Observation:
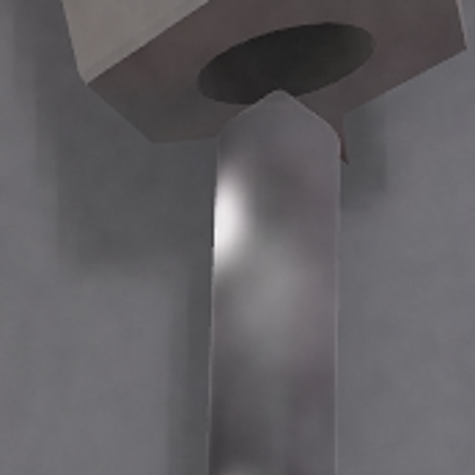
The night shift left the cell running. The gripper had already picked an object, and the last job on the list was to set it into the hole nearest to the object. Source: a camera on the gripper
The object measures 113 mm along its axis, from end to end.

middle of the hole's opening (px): (285, 65)
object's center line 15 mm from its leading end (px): (274, 313)
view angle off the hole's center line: 70°
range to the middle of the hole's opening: 8.8 cm
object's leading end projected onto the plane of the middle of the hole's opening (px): (277, 85)

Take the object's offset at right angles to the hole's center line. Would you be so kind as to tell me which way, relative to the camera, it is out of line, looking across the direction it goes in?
Away from the camera

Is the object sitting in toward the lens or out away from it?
out

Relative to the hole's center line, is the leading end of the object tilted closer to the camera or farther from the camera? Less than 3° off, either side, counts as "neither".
farther

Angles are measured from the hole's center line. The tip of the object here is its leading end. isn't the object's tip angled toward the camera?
no

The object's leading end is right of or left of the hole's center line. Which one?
left

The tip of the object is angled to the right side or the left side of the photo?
It is angled to the right side.

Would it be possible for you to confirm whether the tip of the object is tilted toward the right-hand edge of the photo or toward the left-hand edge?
It is tilted toward the right-hand edge.
